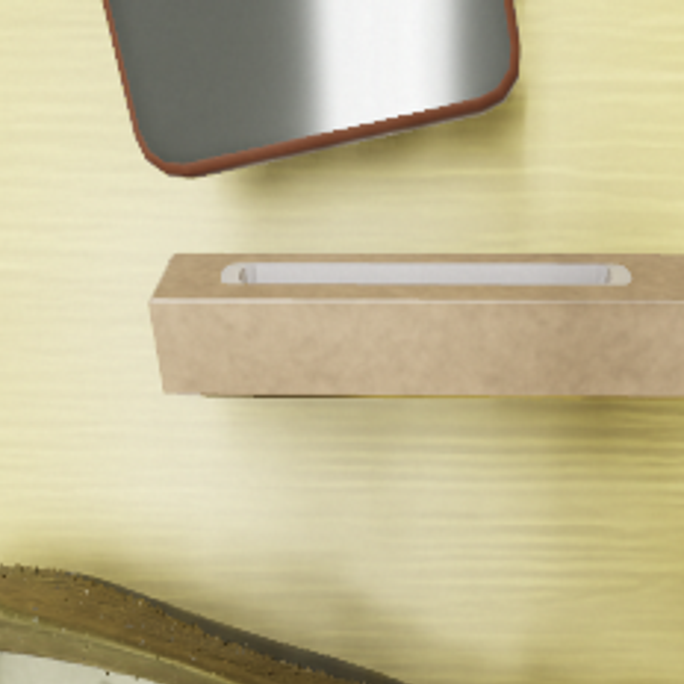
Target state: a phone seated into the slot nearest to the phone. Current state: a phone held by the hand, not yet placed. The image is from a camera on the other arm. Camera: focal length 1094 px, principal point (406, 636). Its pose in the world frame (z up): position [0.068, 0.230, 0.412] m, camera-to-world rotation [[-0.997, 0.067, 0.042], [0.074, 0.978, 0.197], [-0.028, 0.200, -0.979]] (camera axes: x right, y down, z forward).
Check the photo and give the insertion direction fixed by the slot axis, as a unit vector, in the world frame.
[0.07, 0.87, -0.49]
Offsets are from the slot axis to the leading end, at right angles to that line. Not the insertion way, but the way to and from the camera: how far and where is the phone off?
2.9 mm too far from the camera
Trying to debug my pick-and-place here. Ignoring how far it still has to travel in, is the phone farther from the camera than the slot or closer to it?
Farther
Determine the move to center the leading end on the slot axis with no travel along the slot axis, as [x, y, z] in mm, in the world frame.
[-17.0, 2.3, 1.7]
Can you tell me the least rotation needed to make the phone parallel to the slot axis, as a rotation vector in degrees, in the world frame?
[-26, -4, -10]
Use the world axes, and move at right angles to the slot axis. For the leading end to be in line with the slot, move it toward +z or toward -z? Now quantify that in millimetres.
1.7 mm +z
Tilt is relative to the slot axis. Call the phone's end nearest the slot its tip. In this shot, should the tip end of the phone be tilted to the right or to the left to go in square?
It should be tilted to the left.
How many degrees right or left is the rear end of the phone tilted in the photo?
10° left.
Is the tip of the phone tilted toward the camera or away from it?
toward
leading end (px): (334, 146)
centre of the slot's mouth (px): (424, 273)
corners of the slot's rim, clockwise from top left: (243, 264), (609, 264), (614, 283), (236, 282)
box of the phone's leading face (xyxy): [163, 103, 507, 186]
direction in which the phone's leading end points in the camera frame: [0.19, 0.95, 0.25]
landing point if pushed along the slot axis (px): (340, 269)
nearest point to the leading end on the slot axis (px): (425, 149)
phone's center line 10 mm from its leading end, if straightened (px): (331, 88)
